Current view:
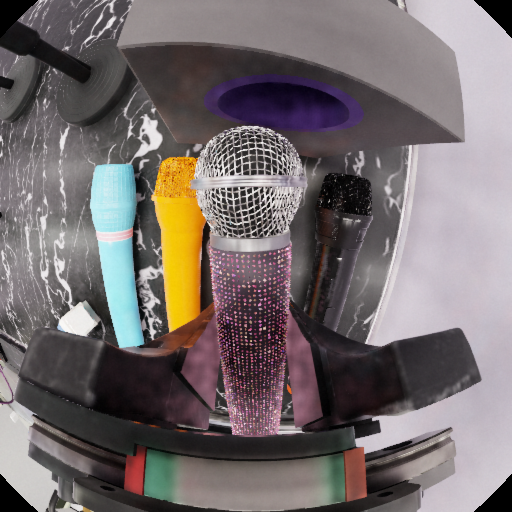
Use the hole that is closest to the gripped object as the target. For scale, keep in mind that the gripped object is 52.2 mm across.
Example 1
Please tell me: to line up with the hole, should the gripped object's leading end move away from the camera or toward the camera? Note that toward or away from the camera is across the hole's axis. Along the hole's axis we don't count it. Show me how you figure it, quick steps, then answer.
Leading end at (248, 127), hole at (283, 110)
Gap along the axis ≈ 6.5 mm
Pushed straight in, it lands at (249, 114)
Its miss has a component of 7.0 px away from the camera
Scale that way ≈ 0.72 px/mm
Offset = 7.0 / 0.72 = 9.7 mm
So: toward
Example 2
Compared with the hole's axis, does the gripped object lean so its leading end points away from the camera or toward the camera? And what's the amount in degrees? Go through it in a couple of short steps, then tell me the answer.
If it were straight, the gripped object would be seen about 75° from end-on
It's seen about 75° from end-on
Its rear end leans 75 - 75 = 0°
So: 0°
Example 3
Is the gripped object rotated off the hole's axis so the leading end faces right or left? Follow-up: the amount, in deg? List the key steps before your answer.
Leading end at (248, 127)
50 mm back along its center line: (249, 234)
If it were straight, that would be at (239, 234)
The difference has a component of 10.7 px right
At about 2.14 px/mm, that's 10.7 / 2.14 = 5.0 mm
Its rear end leans asin(5.0 / 50) = 6° that way, so its leading end points left
So: left, 6°
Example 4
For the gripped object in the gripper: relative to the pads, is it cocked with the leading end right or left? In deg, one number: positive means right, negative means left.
0
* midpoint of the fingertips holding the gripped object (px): (252, 296)
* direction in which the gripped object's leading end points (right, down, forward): [-0.01, -0.96, -0.29]
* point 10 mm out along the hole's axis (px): (281, 132)
